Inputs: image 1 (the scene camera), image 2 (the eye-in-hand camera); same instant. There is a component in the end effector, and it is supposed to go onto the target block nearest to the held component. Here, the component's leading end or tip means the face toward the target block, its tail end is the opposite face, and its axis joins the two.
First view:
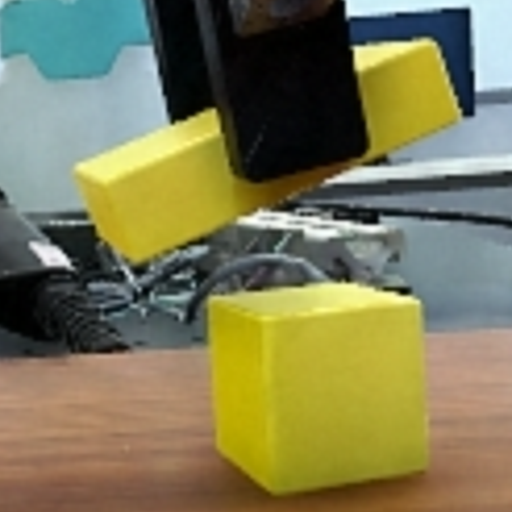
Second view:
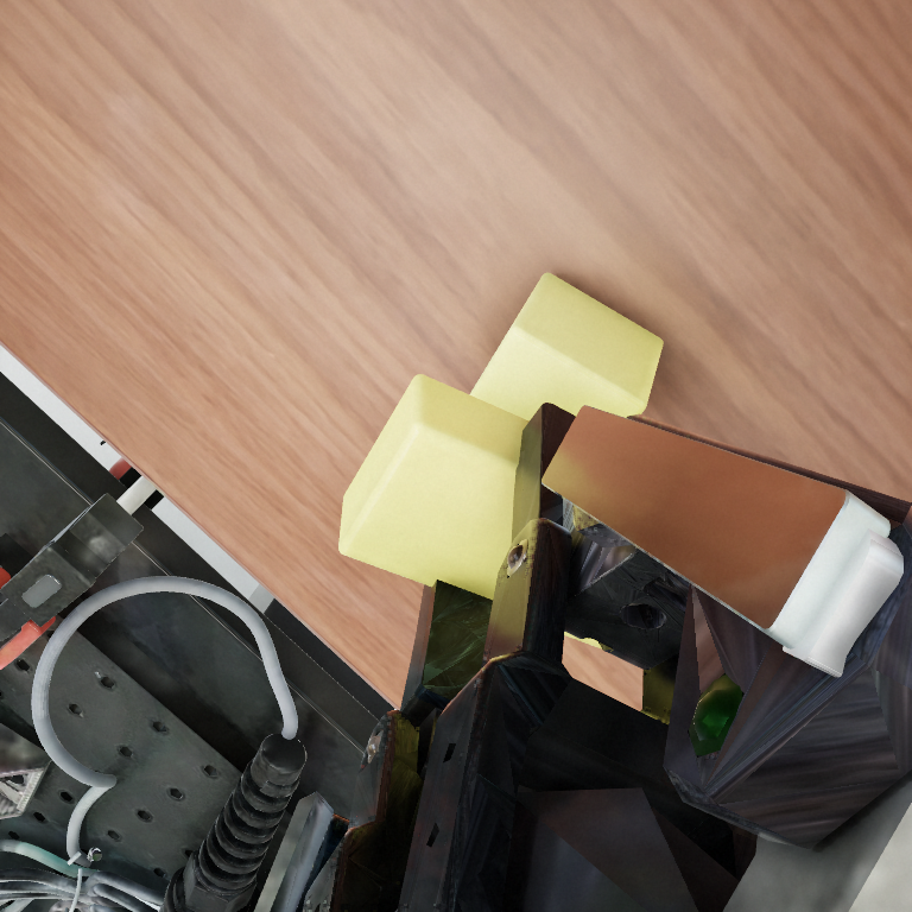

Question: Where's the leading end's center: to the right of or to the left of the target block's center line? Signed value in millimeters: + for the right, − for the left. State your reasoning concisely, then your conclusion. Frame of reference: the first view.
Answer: Leading end at [272, 184], target block at [308, 296]
Gap along the axis ≈ 20.1 mm
Pushed straight on, it lands at [279, 297]
Its miss has a component of 29.2 px to the left
Scale that way ≈ 5.74 px/mm
Offset = 29.2 / 5.74 = 5.1 mm
Answer: -5.1
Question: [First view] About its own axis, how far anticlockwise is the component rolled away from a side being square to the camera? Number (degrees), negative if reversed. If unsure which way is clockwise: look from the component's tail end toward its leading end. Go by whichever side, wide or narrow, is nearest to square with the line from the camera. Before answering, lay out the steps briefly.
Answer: Across its leading end, its midline runs from [116, 252] to [421, 118]
Square to the camera, that would run from [112, 241] to [441, 123]
So it's rolled about 18° anticlockwise
Answer: 18
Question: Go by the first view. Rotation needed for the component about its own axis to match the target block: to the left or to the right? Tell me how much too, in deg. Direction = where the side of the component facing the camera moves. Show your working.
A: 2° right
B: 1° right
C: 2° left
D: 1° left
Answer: Across its leading end, its midline runs from [116, 252] to [421, 118]
Matched to the target block, that would run from [117, 253] to [418, 118]
So it's rolled about 2° to the left
Answer: A
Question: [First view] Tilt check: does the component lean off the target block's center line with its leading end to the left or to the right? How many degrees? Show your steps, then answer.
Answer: Leading end at [272, 184]
10 mm back along its center line: [253, 131]
If it were straight, that would be at [268, 126]
The difference has a component of 15.4 px to the left
At about 5.83 px/mm, that's 15.4 / 5.83 = 2.6 mm
Its tail end leans asin(2.6 / 10) = 15° that way, so its leading end points to the right
Answer: Right, 15°
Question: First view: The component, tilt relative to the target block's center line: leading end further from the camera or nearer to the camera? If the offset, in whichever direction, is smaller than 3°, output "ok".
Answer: Further
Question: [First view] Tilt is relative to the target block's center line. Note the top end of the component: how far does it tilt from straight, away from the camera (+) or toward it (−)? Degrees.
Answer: -12°
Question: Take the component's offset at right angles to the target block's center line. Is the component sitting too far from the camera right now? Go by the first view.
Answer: Yes
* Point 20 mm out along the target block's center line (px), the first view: [301, 182]
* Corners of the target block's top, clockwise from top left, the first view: [203, 295], [348, 280], [427, 297], [259, 316]
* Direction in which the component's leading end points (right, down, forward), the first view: [0.36, 0.90, 0.24]
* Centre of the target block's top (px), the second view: [542, 421]
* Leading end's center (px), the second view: [532, 498]
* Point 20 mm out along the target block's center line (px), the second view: [518, 475]
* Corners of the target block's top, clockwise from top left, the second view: [511, 322], [649, 406], [570, 511], [444, 434]
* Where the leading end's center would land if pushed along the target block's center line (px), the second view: [555, 442]
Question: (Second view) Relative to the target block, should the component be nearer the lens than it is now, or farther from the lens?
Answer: Nearer
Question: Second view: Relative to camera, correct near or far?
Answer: Near
